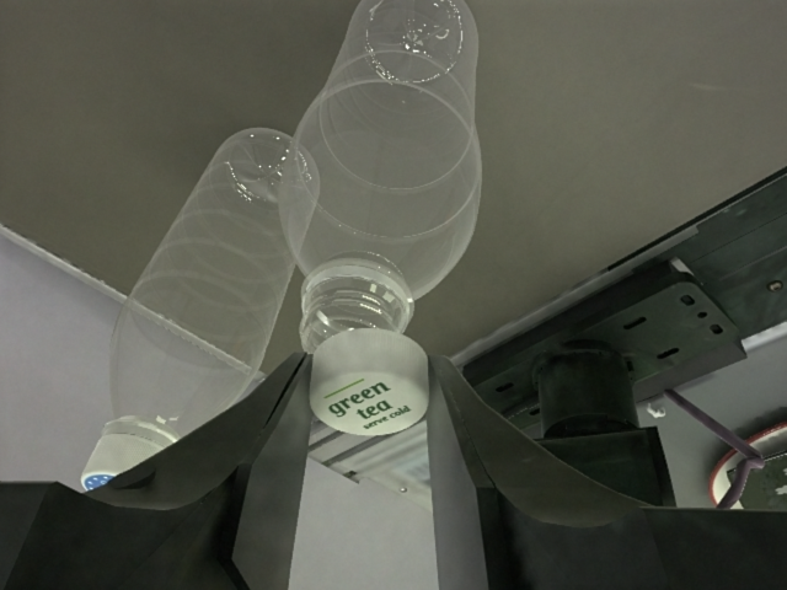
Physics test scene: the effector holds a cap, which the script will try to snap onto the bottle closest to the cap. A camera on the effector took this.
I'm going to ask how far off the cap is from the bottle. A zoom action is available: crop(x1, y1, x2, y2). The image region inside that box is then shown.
crop(270, 220, 520, 470)
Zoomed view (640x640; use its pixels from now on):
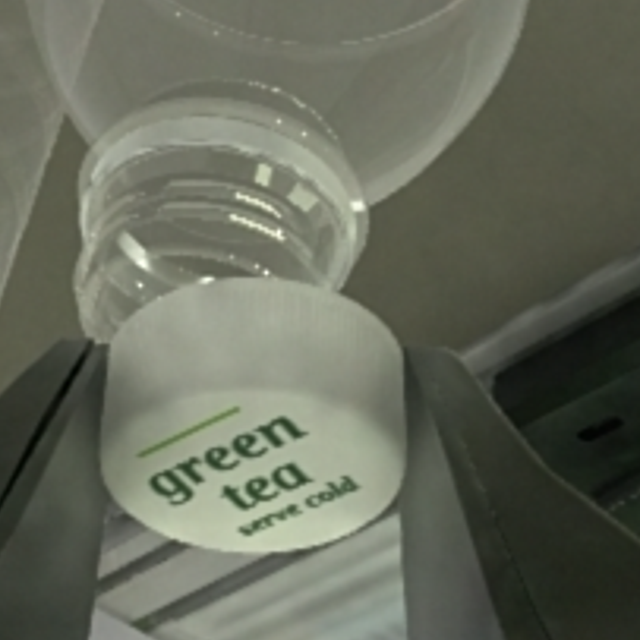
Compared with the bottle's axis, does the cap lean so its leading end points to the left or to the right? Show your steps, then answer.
Leading end at (255, 373)
10 mm back along its center line: (253, 455)
If it were straight, that would be at (241, 454)
The difference has a component of 11.7 px to the right
At about 10.27 px/mm, that's 11.7 / 10.27 = 1.1 mm
Its back end leans asin(1.1 / 10) = 6° that way, so its leading end points to the left
Answer: Left
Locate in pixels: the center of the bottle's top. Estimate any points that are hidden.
(197, 328)
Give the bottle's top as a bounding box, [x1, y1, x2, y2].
[79, 246, 316, 403]
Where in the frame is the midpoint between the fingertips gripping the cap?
(255, 332)
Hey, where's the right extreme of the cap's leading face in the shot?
(401, 388)
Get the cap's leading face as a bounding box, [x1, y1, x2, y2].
[106, 275, 404, 458]
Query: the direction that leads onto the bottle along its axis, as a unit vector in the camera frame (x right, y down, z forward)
[0.11, -0.70, 0.70]
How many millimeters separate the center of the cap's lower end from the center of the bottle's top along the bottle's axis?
3.1 mm
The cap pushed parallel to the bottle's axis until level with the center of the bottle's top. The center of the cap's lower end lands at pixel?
(259, 350)
